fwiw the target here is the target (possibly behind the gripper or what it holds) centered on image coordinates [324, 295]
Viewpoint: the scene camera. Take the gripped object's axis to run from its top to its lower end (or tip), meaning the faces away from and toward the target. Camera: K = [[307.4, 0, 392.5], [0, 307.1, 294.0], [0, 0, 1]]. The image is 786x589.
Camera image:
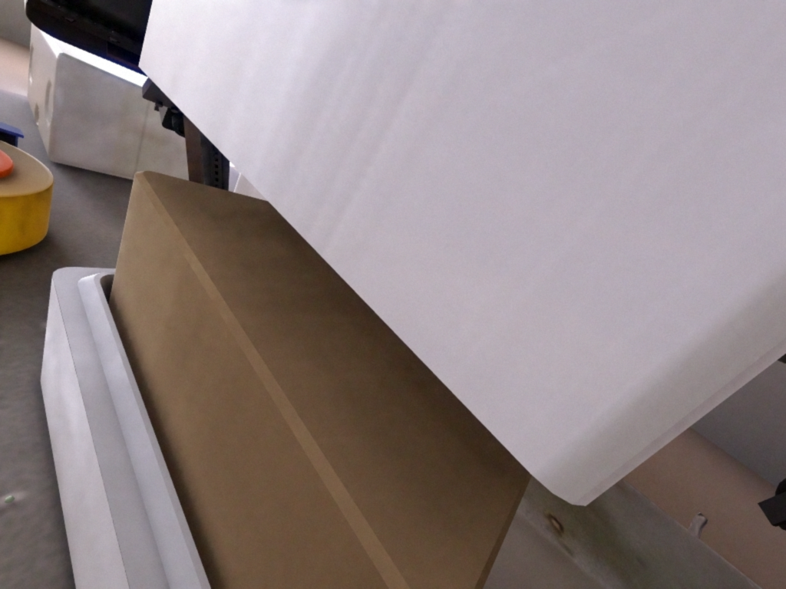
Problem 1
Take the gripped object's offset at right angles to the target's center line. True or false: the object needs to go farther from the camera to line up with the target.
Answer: False
